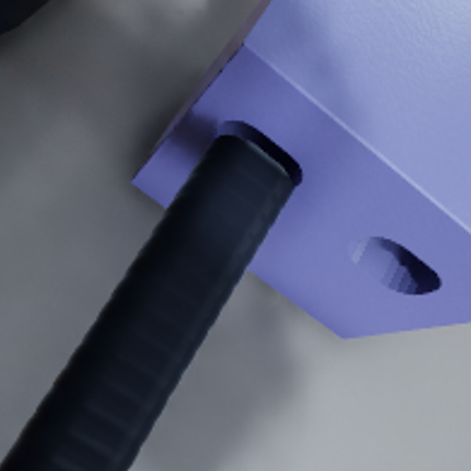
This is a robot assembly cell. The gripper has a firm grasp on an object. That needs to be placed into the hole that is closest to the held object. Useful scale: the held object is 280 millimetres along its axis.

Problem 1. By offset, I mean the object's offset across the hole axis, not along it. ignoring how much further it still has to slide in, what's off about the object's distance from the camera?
it's too far

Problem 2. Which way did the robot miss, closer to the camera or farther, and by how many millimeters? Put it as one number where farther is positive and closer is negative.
+3.5 mm

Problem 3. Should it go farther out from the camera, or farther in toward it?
Farther in toward the camera, 3.5 mm.
